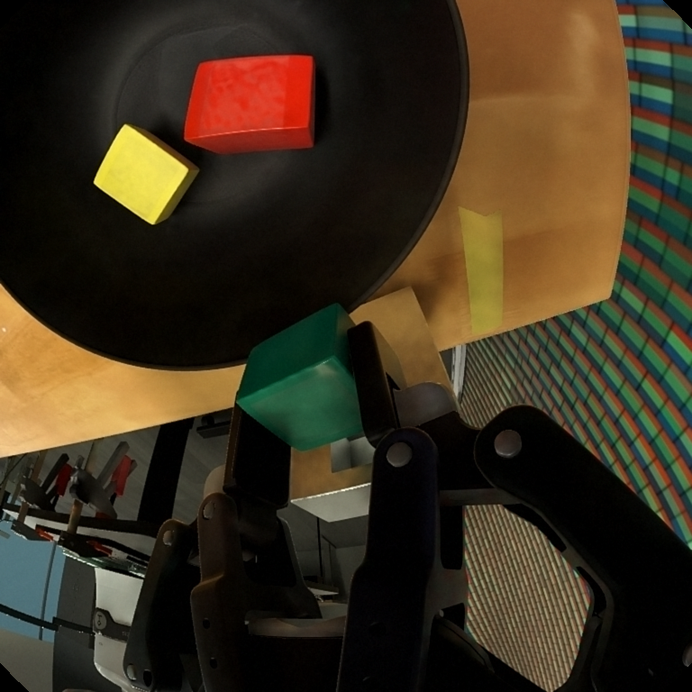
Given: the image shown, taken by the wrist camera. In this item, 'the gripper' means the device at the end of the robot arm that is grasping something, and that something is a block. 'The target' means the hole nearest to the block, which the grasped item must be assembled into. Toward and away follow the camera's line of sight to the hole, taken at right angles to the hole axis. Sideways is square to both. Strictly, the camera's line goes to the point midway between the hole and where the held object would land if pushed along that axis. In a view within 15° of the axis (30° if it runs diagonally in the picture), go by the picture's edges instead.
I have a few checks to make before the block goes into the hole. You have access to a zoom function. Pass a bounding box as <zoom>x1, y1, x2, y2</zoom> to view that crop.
<zoom>270, 300, 530, 560</zoom>
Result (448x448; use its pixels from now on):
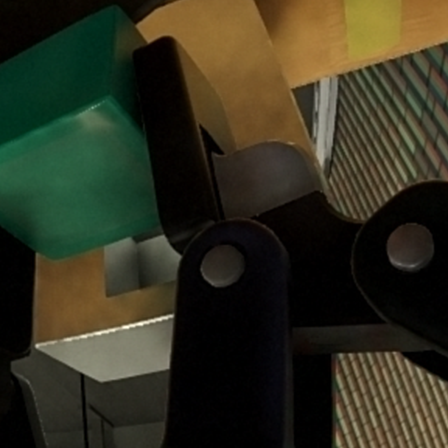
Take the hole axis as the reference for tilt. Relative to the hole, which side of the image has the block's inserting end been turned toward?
Right
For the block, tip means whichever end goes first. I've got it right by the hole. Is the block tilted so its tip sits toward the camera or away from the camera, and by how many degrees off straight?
Tip toward the camera, 5.7°
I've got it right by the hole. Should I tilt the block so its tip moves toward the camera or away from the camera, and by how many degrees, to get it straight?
Tip away from the camera, 5.7°
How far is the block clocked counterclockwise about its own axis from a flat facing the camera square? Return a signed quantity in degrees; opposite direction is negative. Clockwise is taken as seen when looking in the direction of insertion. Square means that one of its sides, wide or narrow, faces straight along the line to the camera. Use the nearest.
-30.2
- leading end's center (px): [130, 193]
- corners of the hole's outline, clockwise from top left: [100, 205], [245, 158], [269, 251], [105, 298]
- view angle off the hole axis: 35.1°
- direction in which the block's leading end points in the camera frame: [0.50, 0.66, 0.56]
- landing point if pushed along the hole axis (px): [161, 231]
